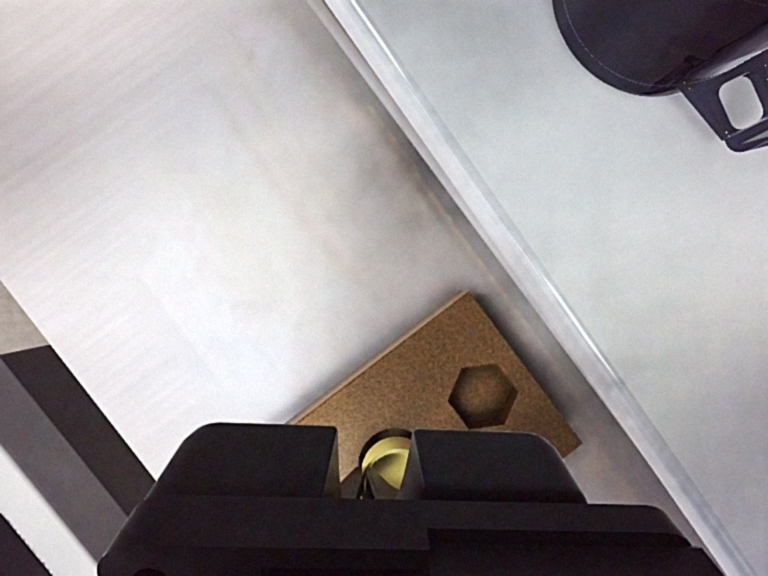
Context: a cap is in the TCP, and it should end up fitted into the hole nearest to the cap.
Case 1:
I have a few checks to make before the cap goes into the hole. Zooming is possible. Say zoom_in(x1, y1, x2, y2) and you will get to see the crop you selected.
zoom_in(310, 400, 470, 560)
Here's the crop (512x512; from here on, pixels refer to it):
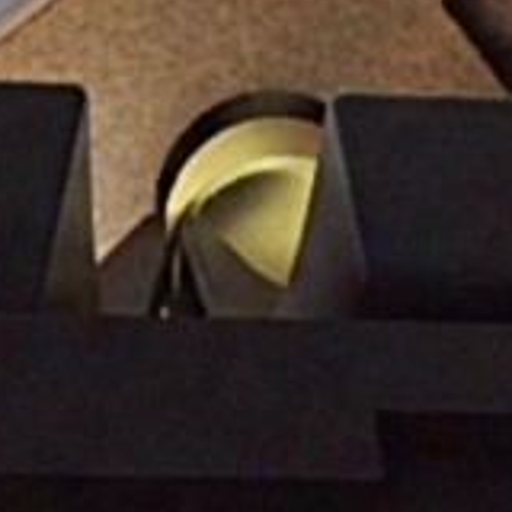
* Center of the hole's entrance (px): [271, 205]
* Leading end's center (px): [275, 225]
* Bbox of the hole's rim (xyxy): [154, 90, 387, 319]
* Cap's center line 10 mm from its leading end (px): [280, 264]
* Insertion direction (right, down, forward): [-0.03, -0.03, 1.00]
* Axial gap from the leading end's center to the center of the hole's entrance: 1.3 mm
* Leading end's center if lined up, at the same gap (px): [271, 210]
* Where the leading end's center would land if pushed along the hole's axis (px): [274, 219]
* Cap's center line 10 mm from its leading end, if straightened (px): [280, 267]

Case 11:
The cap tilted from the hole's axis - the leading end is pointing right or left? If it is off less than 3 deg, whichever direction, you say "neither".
neither

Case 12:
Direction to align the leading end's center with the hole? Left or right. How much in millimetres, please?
0.2 mm left

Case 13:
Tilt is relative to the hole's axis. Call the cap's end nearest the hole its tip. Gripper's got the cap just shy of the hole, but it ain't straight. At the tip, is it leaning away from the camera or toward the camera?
Away

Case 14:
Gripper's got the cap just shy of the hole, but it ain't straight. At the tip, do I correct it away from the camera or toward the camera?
Toward

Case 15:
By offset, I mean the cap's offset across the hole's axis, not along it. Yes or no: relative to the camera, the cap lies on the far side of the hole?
Yes

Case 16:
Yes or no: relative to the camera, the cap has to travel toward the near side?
Yes

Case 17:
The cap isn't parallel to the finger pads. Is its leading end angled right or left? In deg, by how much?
1 deg right
